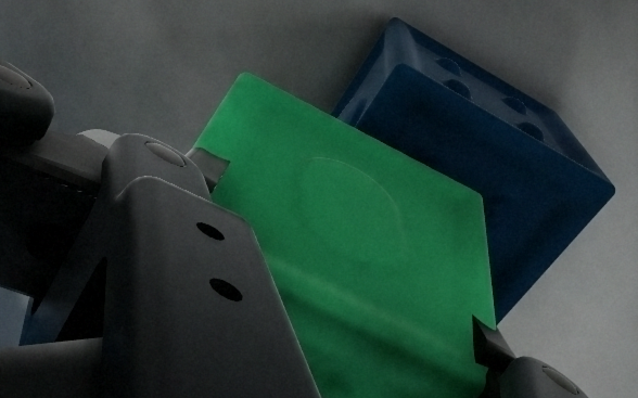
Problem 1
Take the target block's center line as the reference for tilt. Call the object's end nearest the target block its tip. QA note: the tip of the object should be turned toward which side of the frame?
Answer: Left

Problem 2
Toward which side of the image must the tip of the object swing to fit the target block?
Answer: Left

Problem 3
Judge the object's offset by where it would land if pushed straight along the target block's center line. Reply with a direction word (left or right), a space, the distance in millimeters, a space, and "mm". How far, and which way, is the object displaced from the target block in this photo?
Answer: left 28 mm

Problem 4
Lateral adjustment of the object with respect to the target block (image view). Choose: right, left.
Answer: Right

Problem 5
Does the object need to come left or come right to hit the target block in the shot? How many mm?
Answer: Right, 28 mm

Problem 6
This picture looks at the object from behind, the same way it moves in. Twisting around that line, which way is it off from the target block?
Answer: Counterclockwise.

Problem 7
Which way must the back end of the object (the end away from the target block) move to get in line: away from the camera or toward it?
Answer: Toward it

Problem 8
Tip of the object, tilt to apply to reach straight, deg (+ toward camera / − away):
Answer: -7°

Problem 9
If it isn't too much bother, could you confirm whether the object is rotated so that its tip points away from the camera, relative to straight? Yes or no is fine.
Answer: No

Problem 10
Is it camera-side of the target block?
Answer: Yes.

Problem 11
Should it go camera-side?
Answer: No.
